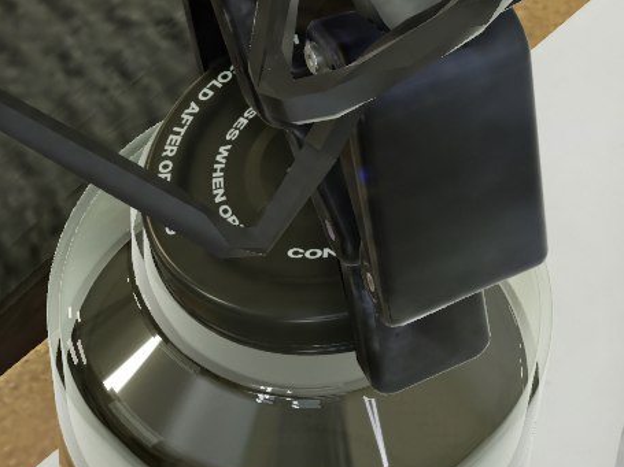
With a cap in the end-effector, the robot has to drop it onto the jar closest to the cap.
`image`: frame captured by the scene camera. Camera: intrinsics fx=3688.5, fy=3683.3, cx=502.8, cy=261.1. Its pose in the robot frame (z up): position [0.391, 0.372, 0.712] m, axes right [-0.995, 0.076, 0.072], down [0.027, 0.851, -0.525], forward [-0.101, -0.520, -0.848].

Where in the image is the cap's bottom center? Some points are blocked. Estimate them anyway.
(343, 195)
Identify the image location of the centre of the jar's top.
(306, 204)
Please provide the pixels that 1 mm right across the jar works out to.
5.8
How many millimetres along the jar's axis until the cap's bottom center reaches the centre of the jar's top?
12.2 mm
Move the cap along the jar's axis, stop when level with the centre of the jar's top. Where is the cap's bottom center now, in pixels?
(341, 234)
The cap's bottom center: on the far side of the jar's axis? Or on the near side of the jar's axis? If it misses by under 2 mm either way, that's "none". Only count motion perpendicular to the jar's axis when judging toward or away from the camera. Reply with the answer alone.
Near side
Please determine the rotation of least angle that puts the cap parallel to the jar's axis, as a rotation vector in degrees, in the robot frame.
[-8, -15, 0]
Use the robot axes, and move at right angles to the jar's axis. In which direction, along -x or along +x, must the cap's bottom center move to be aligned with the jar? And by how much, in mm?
5.6 mm +x
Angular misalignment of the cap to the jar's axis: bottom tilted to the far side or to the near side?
Near side
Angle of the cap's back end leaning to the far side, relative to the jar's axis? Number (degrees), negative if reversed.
6
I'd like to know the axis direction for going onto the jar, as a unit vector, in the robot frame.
[0.00, 0.00, -1.00]
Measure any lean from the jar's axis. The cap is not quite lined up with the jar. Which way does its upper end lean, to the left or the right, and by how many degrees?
To the left, 16°
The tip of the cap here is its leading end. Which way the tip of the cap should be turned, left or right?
It should be turned to the left.
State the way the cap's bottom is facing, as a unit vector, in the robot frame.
[-0.26, 0.13, -0.96]
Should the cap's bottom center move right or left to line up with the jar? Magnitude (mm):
6.2 mm left
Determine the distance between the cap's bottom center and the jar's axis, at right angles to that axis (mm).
8.4
